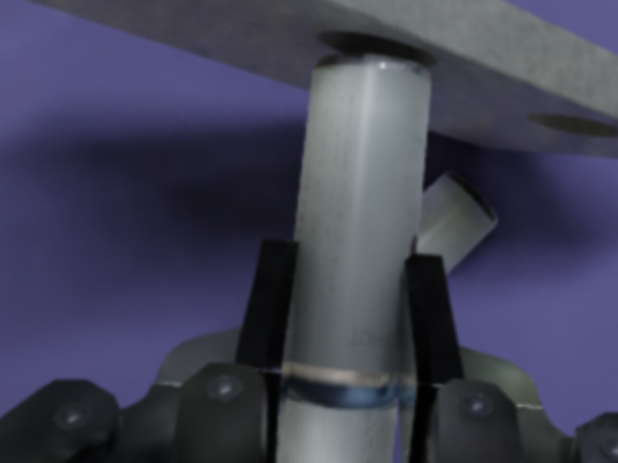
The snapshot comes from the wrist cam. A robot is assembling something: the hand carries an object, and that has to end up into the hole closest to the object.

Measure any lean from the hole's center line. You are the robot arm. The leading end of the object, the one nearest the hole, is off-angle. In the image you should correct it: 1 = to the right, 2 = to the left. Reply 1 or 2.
1
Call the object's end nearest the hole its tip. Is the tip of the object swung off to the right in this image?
No.
